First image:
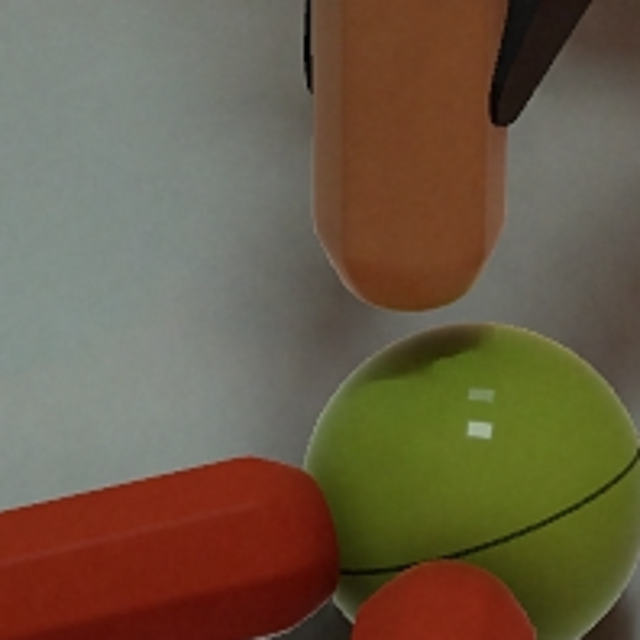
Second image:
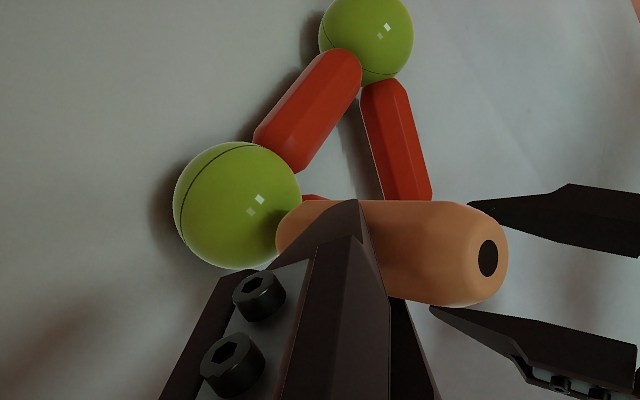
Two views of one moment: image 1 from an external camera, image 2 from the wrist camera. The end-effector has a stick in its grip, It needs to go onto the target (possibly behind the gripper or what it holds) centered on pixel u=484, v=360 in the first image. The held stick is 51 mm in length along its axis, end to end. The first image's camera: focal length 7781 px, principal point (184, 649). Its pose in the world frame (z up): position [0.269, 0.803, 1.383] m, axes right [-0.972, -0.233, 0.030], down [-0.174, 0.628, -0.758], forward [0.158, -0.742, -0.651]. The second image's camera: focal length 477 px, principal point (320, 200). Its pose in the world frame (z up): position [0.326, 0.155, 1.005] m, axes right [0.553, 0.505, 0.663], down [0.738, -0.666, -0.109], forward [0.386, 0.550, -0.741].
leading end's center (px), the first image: (409, 280)
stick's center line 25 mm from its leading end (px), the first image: (410, 58)
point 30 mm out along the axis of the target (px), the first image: (502, 112)
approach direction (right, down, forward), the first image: [-0.03, 0.76, 0.65]
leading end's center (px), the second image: (296, 238)
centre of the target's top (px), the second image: (276, 198)
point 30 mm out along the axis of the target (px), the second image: (366, 181)
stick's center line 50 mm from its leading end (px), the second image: (485, 258)
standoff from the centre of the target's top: 0.40 cm
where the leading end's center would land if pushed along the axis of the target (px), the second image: (286, 238)
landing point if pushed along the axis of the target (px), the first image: (407, 313)

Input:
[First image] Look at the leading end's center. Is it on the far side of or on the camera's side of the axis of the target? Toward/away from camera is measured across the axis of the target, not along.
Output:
far side

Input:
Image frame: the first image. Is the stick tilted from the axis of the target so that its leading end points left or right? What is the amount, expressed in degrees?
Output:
right, 3°

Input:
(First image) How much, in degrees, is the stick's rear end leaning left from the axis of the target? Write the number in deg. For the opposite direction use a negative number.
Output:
3

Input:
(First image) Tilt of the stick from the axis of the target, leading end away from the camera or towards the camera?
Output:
towards

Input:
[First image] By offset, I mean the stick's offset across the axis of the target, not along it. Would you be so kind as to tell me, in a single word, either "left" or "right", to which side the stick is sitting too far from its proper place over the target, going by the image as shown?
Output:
left

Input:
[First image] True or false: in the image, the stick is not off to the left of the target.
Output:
False
